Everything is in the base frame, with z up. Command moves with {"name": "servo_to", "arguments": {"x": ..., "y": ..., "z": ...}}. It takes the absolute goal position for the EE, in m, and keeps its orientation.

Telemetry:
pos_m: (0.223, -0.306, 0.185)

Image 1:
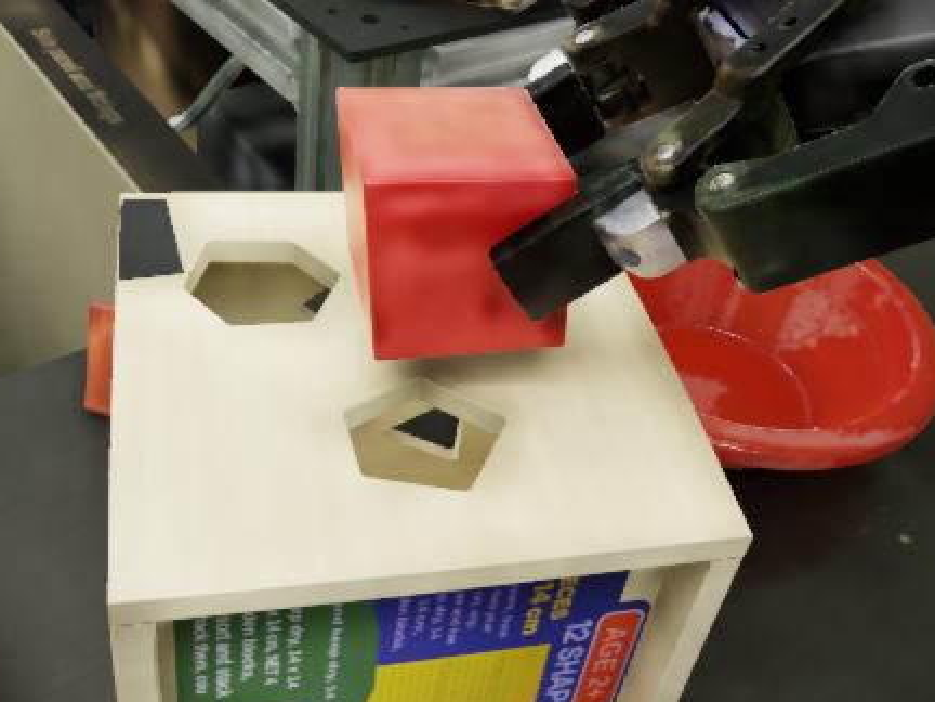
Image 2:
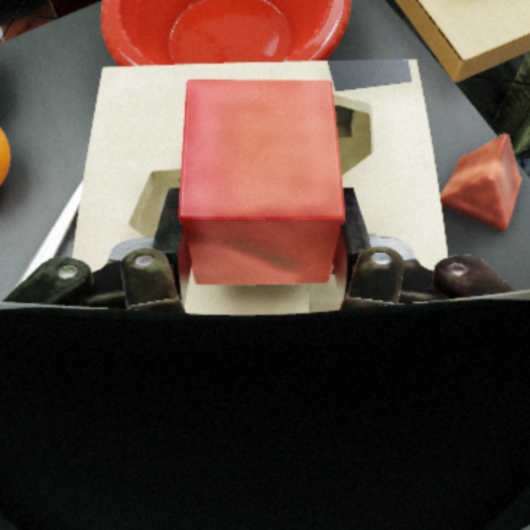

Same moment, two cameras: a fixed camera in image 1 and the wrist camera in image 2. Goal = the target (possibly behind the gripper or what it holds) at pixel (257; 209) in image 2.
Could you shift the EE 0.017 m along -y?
{"name": "servo_to", "arguments": {"x": 0.223, "y": -0.323, "z": 0.185}}
